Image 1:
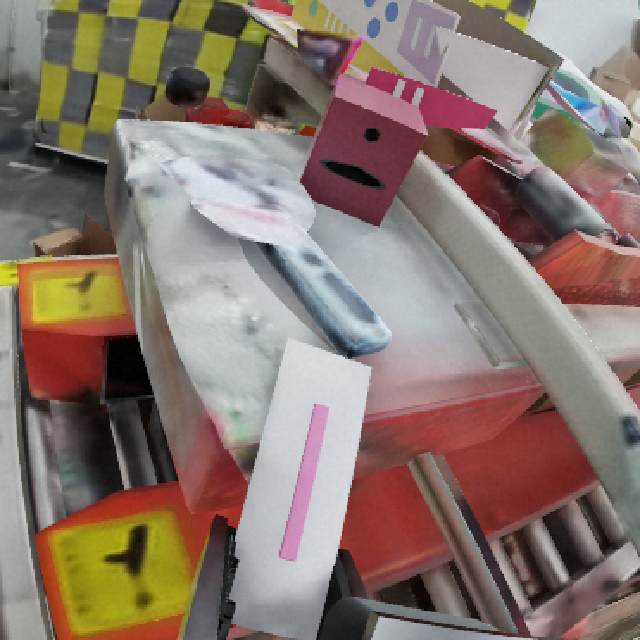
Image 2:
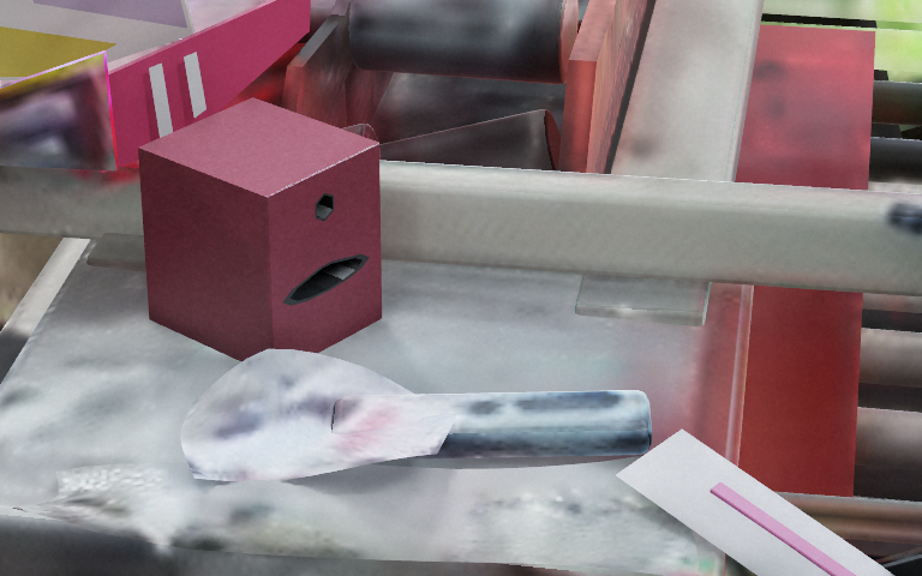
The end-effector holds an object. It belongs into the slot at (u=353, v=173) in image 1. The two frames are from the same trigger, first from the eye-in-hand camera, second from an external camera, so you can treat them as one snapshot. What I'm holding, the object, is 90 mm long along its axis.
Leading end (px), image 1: (330, 352)
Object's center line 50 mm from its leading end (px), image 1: (299, 497)
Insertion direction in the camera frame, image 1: [0.18, -0.75, 0.64]
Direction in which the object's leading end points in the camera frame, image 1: [0.24, -0.87, 0.43]
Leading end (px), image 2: (649, 451)
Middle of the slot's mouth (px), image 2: (326, 277)
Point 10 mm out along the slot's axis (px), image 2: (352, 288)
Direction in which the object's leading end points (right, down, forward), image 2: [-0.74, -0.51, 0.43]
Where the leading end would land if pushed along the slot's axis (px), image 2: (332, 319)
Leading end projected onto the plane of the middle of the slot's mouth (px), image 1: (346, 198)

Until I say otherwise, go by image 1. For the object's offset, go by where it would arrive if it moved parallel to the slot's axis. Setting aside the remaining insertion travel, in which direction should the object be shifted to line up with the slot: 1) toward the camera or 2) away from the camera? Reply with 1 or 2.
1

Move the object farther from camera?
No

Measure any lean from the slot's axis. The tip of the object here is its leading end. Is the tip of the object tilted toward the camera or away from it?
toward

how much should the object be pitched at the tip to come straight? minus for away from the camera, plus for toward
-14°

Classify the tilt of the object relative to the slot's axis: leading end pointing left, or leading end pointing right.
Right

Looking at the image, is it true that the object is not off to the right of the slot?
Yes

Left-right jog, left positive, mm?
-3 mm
